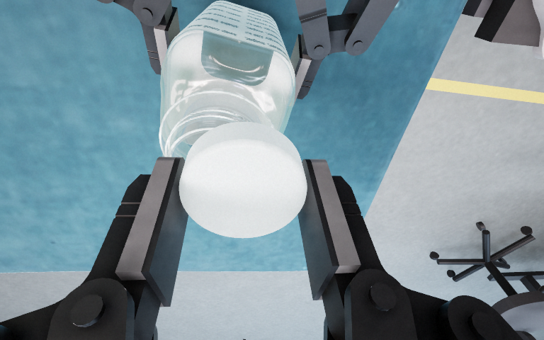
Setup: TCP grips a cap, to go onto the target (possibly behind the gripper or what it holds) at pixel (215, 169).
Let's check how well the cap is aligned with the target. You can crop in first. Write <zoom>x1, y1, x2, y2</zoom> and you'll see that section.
<zoom>110, 0, 410, 300</zoom>
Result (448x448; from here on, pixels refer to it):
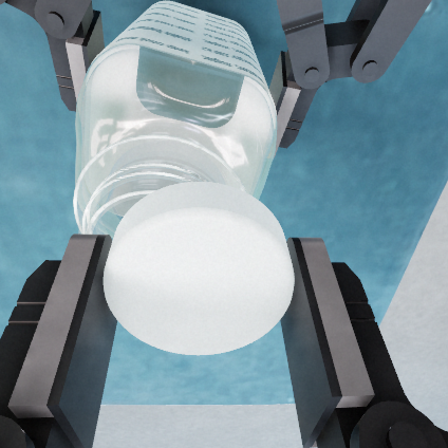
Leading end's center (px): x=201, y=260
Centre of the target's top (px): x=158, y=253
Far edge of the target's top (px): x=155, y=303
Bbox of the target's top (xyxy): [84, 190, 229, 303]
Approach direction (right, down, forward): [-0.06, -0.62, 0.78]
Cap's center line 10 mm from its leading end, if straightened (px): x=200, y=291
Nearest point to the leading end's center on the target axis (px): x=157, y=258
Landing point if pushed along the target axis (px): x=201, y=255
